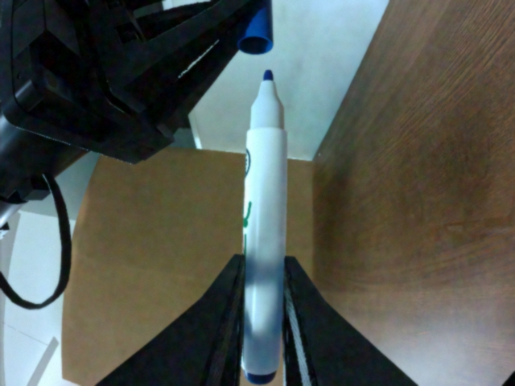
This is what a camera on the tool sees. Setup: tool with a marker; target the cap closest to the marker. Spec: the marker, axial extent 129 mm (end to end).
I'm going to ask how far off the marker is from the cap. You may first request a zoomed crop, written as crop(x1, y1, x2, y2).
crop(230, 20, 350, 140)
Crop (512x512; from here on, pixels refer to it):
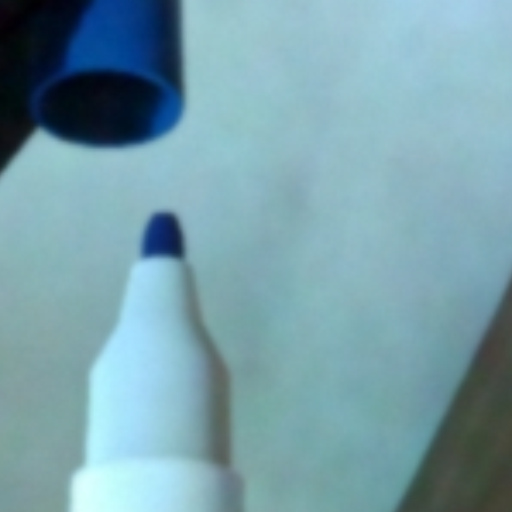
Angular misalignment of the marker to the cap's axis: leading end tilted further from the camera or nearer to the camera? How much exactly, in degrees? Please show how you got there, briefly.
If it were straight, the marker would be seen about 61° from end-on
It's seen about 60° from end-on
Its rear end leans 61 - 60 = 1° nearer to the camera, so its leading end points further from the camera
So: 1 deg further
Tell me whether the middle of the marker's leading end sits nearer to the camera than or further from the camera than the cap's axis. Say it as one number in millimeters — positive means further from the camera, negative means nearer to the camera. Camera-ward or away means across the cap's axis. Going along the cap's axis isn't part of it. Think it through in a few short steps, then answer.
Leading end at x=163, y=212, cap at x=106, y=108
Gap along the axis ≈ 11.4 mm
Pushed straight in, it lands at x=163, y=117
Its miss has a component of 7.6 px further from the camera
Scale that way ≈ 5.4 px/mm
Offset = 7.6 / 5.4 = 1.4 mm
So: 1.4
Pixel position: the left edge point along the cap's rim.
x=37, y=109
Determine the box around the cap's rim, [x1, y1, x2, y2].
[38, 70, 174, 144]
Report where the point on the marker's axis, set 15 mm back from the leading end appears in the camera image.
x=160, y=351
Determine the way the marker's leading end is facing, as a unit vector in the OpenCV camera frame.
[0.03, -1.00, 0.05]
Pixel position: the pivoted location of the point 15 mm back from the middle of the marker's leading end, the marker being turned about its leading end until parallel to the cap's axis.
x=162, y=352
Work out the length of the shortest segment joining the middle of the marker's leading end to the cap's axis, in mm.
5.8
